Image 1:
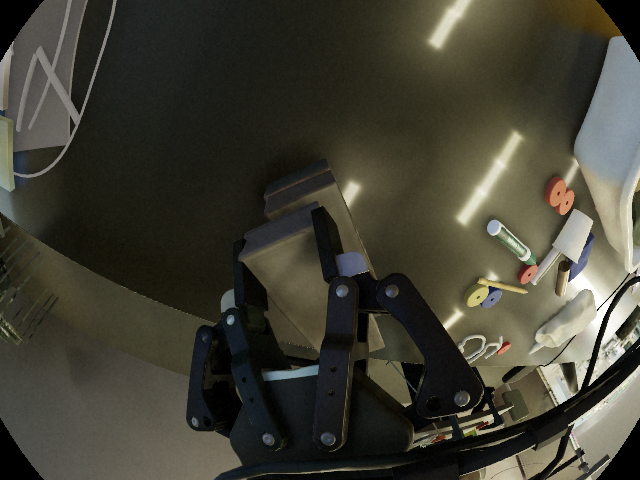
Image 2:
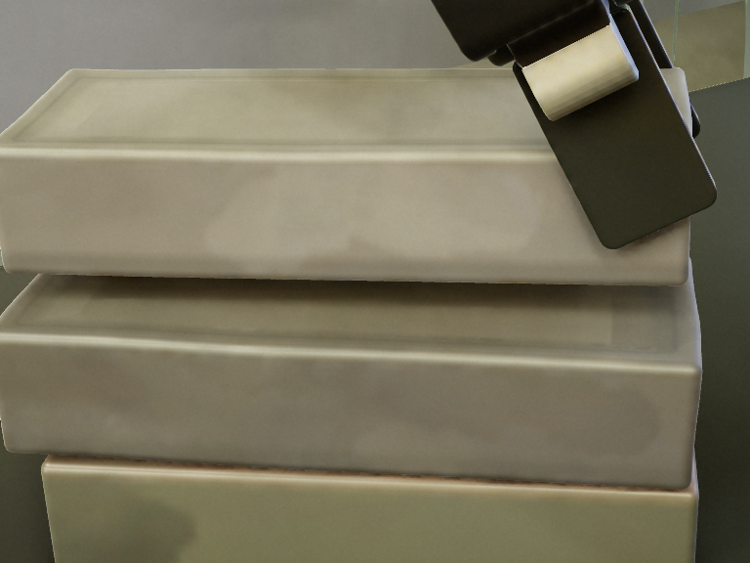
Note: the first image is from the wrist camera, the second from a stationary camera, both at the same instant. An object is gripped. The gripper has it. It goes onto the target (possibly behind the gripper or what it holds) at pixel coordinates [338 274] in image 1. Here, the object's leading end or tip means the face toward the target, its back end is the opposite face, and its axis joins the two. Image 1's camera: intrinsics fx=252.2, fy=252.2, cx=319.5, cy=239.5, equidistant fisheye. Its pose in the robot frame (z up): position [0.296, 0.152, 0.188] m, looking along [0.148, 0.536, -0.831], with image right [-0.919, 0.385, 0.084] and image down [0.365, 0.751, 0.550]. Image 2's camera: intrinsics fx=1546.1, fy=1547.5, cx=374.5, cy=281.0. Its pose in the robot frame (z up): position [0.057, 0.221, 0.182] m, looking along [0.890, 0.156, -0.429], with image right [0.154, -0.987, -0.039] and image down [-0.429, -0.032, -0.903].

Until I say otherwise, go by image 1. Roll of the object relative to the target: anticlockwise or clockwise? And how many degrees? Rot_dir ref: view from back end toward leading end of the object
anticlockwise, 0.8 degrees
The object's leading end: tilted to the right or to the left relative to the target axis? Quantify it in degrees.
left, 0.9 degrees
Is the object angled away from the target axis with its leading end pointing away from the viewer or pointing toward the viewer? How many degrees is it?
toward, 0.3 degrees
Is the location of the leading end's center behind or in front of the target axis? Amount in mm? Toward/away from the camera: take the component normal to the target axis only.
behind, 4 mm
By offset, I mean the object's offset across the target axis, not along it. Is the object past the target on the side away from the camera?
Yes
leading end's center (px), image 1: [323, 287]
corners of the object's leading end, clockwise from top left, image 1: [244, 232], [317, 198], [376, 323], [326, 340]
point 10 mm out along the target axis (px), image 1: [340, 283]
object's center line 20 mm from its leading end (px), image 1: [326, 309]
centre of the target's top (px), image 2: [348, 292]
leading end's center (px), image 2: [354, 230]
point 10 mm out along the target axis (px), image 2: [346, 245]
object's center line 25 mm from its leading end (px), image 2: [346, 110]
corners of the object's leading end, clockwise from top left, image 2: [80, 181], [679, 185], [688, 289], [2, 277]
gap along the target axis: 8 mm
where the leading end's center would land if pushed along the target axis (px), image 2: [355, 264]
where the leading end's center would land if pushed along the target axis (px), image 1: [322, 280]
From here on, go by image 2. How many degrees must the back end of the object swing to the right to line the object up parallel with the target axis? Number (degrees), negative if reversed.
+0.7
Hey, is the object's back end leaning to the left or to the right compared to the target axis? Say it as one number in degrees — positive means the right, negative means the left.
-0.7
